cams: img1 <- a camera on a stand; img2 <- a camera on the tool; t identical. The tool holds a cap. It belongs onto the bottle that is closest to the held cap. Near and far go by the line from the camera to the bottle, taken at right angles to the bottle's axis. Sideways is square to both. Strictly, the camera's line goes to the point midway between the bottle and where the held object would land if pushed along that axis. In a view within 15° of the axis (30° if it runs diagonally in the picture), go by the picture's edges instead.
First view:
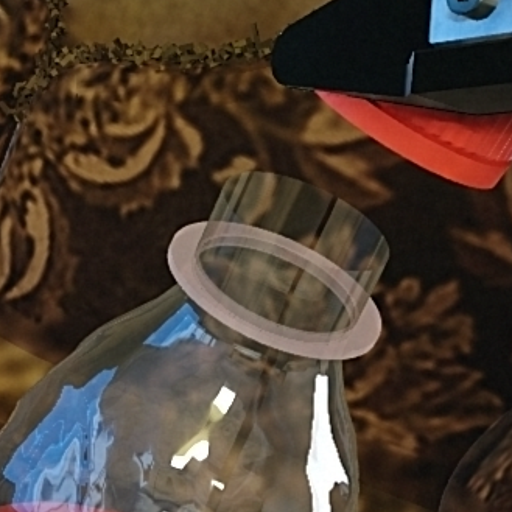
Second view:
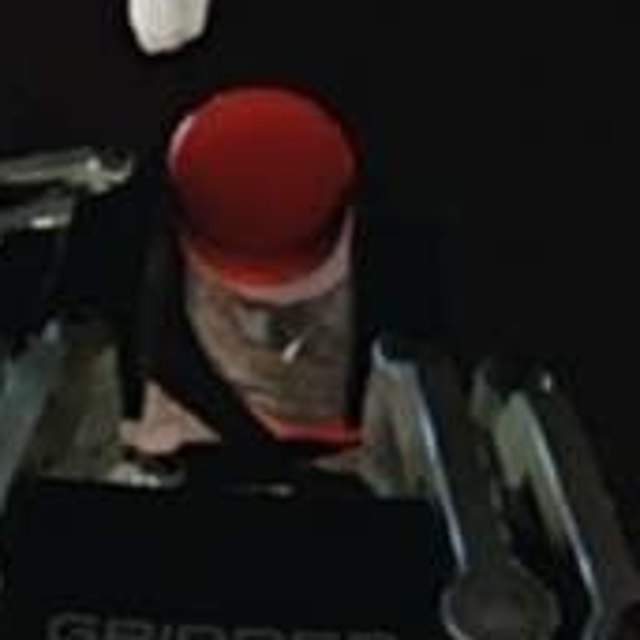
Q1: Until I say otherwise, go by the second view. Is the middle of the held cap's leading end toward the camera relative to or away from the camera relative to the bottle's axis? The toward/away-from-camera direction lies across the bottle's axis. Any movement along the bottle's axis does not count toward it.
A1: Toward
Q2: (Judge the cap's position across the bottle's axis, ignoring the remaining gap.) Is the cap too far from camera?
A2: No
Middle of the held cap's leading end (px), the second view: (258,204)
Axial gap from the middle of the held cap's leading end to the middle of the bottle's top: 31 mm
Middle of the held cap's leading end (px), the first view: (398,123)
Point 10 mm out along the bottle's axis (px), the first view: (304,224)
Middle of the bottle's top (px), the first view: (277,282)
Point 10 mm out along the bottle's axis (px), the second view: (275,205)
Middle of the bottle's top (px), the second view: (282,222)
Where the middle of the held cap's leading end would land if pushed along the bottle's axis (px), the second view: (285,256)
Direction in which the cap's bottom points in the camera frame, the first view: [-0.49, 0.81, 0.32]
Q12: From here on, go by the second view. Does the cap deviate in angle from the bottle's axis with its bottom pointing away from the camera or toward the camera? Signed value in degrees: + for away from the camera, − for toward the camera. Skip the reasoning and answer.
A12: +5
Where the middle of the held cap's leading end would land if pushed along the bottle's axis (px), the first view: (309,312)
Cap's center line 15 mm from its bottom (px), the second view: (260,173)
